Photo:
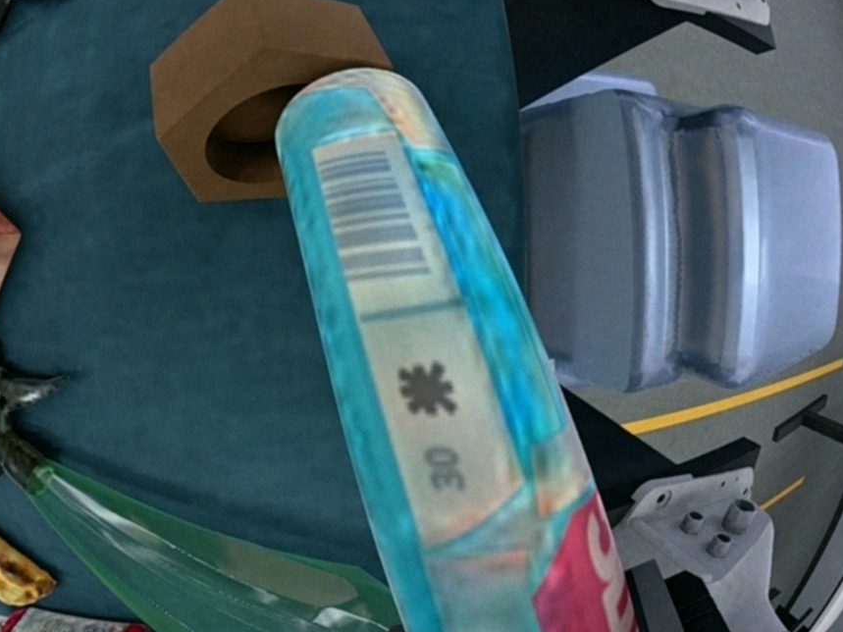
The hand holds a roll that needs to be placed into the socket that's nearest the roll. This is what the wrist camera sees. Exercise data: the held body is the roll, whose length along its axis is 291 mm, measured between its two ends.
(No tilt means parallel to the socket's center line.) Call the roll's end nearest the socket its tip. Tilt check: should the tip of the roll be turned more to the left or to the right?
left
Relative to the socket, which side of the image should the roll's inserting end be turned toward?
Left
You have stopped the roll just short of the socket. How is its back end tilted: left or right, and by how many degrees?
Left, 4°
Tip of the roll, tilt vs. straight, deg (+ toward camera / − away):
-13°
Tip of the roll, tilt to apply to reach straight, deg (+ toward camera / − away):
13°
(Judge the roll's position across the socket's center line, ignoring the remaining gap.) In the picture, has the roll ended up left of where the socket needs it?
No
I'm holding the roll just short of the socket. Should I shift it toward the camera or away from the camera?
I should shift it away from the camera.
